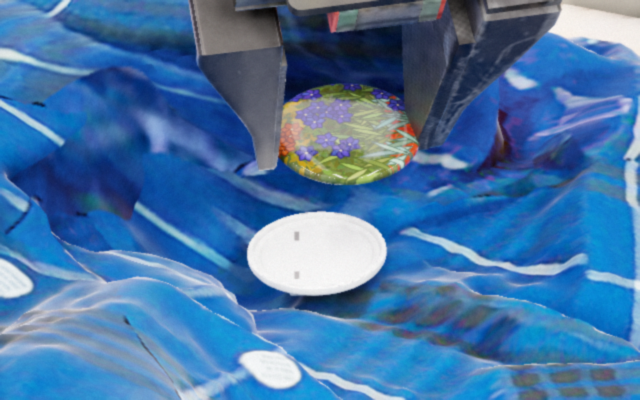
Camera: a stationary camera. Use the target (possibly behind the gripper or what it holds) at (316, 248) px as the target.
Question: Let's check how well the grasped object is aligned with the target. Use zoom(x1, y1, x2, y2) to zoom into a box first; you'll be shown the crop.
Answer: zoom(200, 50, 540, 390)
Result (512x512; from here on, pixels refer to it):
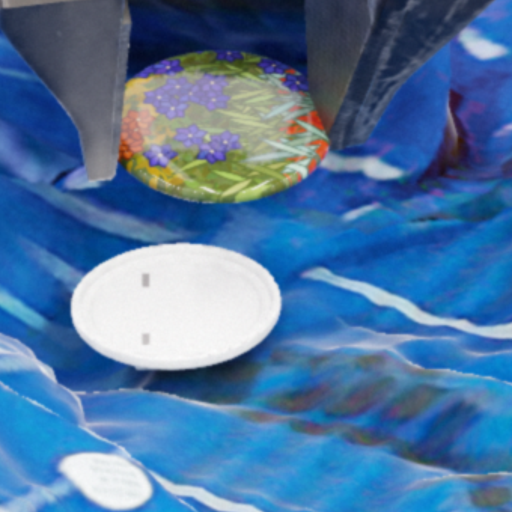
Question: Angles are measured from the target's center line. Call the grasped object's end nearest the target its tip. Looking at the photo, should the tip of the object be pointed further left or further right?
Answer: It should be pointed further right.
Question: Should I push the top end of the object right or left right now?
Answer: Left
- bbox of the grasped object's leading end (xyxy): [107, 59, 332, 205]
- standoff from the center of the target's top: 37.0 mm
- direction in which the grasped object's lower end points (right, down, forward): [0.00, 0.74, 0.67]
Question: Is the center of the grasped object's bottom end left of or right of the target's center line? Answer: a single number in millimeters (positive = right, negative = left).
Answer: +10.3
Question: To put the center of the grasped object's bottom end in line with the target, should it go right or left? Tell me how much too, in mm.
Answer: 10.3 mm left
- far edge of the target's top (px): [173, 242]
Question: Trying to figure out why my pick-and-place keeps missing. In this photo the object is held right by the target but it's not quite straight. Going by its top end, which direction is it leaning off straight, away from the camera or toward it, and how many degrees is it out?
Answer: Toward the camera, 10.1°
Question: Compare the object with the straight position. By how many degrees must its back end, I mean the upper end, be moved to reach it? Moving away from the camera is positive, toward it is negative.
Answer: +10.1°
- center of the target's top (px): [175, 298]
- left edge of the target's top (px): [70, 304]
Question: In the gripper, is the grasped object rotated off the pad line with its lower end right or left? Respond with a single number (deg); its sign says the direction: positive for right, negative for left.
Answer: +0.2
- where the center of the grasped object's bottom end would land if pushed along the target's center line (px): [227, 290]
